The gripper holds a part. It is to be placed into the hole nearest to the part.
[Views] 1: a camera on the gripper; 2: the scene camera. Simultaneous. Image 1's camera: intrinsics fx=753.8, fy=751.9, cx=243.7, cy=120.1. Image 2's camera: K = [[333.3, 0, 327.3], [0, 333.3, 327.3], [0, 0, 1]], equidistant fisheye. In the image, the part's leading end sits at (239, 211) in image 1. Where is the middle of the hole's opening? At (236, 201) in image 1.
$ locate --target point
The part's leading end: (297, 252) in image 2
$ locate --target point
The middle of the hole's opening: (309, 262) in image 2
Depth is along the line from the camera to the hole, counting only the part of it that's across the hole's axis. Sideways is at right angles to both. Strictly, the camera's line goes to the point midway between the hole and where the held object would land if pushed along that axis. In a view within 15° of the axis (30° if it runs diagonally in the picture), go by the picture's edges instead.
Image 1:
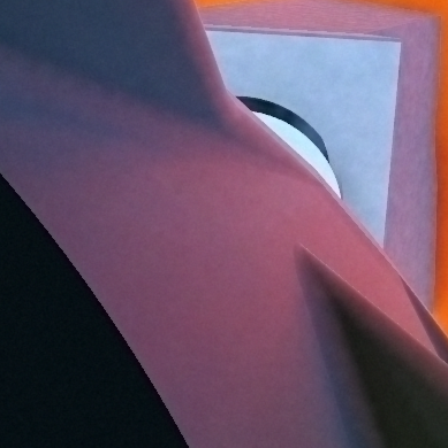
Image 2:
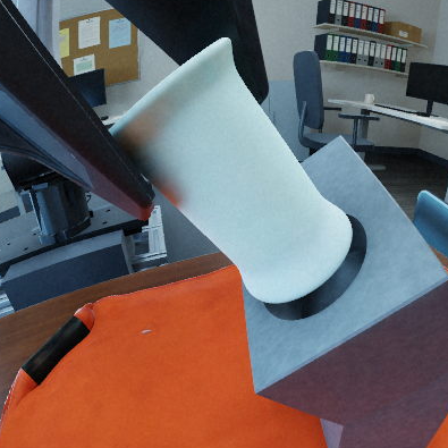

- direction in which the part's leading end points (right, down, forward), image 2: [0.44, 0.46, 0.77]
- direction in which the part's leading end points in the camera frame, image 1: [0.12, -0.12, 0.98]
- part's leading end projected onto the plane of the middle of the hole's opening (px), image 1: (239, 203)
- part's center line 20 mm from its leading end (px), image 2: (248, 194)

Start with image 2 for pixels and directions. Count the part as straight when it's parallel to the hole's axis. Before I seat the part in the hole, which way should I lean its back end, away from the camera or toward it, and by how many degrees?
Away from the camera, by 2 degrees.
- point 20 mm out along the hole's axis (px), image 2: (255, 212)
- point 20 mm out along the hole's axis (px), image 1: (233, 240)
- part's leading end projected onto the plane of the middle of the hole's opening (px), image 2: (307, 262)
